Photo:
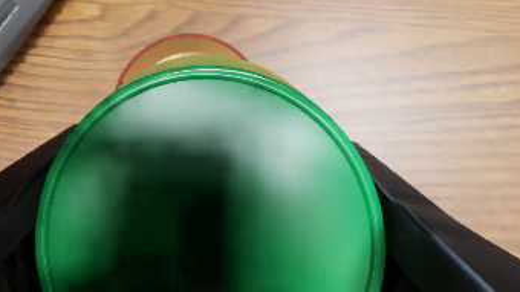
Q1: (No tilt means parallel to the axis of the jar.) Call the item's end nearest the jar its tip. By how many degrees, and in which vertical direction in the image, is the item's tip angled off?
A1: 23° up

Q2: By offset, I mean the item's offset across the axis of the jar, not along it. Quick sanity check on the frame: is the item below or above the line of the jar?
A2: Below

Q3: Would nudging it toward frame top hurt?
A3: No

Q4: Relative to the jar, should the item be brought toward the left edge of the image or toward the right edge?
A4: It should be brought toward the left edge.

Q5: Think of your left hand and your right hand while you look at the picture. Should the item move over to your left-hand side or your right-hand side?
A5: It should move over to the left-hand side.
